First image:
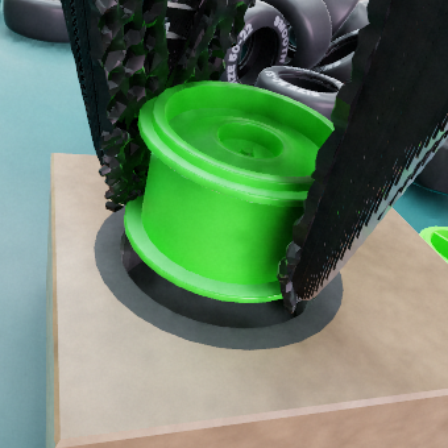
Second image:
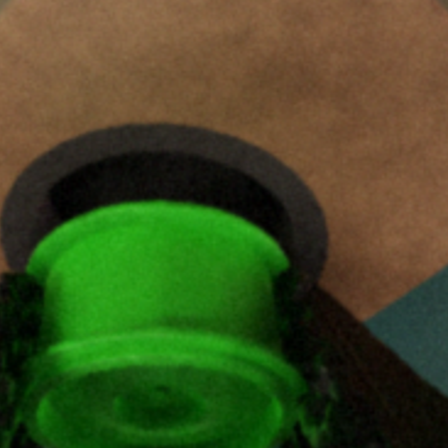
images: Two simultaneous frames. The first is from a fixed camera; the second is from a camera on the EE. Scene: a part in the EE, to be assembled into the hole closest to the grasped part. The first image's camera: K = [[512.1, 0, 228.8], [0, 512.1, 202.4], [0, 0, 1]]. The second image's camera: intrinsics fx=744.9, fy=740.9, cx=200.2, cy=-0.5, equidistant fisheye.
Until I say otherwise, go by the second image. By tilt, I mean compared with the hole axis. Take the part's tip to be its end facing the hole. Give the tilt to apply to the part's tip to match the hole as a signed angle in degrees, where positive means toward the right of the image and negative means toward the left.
+4°
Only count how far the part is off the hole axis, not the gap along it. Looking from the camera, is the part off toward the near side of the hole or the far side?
Far side
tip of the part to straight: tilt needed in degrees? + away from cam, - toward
+3°
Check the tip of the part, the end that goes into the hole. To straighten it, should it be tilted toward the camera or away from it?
Away from it
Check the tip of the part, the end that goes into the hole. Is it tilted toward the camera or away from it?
Toward the camera
